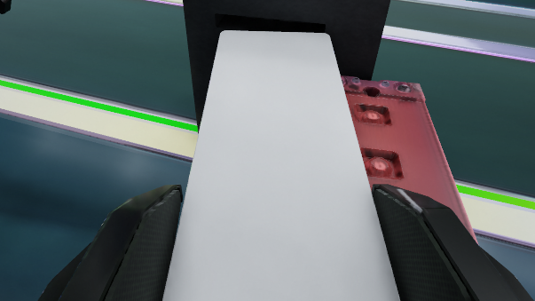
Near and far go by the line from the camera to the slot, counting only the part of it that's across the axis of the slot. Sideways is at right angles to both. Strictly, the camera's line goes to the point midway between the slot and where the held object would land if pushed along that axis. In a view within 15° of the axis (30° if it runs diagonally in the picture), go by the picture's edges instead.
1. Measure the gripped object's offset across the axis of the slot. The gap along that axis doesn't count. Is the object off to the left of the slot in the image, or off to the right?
It's off to the right.

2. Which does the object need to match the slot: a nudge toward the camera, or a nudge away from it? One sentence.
It needs a nudge toward the camera.

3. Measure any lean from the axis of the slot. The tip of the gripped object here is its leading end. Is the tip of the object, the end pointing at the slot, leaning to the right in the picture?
No

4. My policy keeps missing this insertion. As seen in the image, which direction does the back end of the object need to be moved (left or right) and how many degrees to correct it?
Left, 10 degrees
